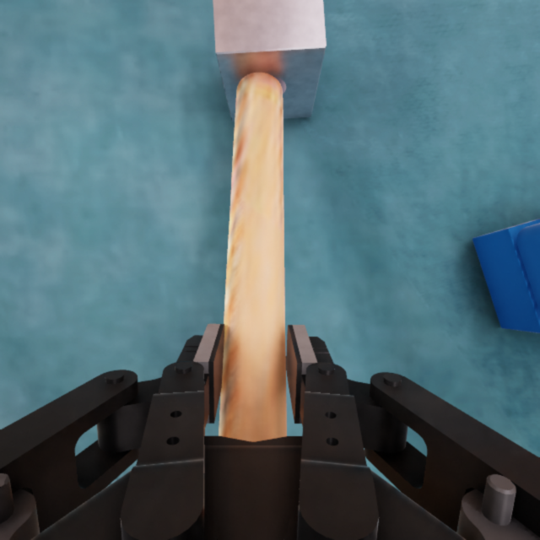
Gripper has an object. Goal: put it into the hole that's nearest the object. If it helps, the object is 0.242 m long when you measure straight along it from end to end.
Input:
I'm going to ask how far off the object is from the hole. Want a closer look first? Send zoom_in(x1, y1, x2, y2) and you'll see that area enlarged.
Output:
zoom_in(120, 0, 390, 270)
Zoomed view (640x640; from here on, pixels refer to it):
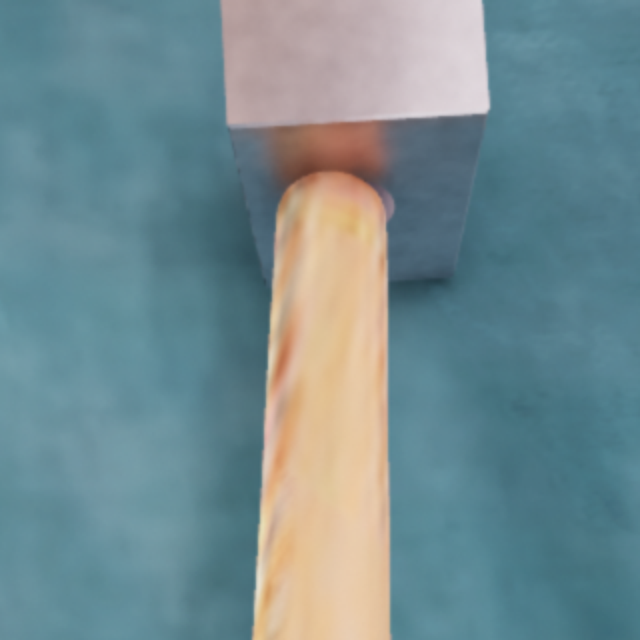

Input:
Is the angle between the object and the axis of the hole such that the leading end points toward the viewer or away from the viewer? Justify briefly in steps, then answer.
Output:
If it were straight, the object would be seen about 61° from end-on
It's seen about 41° from end-on
Its rear end leans 61 - 41 = 20° toward the viewer, so its leading end points away from the viewer
Answer: away

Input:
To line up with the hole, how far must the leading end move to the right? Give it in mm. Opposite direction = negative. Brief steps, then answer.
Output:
Leading end at [331, 215], hole at [338, 210]
Gap along the axis ≈ 4.3 mm
Pushed straight in, it lands at [330, 198]
Its miss has a component of 6.8 px to the left
Scale that way ≈ 4.11 px/mm
Offset = 6.8 / 4.11 = 1.7 mm
Answer: 1.7

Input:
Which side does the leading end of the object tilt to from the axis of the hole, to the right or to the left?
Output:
right

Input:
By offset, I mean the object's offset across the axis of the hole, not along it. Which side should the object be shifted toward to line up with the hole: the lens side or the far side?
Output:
the far side

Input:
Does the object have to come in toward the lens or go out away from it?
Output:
out

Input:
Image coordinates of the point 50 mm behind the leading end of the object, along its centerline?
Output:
[328, 382]

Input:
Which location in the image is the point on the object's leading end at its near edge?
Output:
[329, 167]

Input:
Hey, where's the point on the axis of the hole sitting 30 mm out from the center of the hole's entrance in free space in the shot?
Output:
[345, 329]

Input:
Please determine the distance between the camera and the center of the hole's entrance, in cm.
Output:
24.7 cm

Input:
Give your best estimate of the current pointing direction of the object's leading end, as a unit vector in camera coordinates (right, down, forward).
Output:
[0.00, -0.92, 0.40]
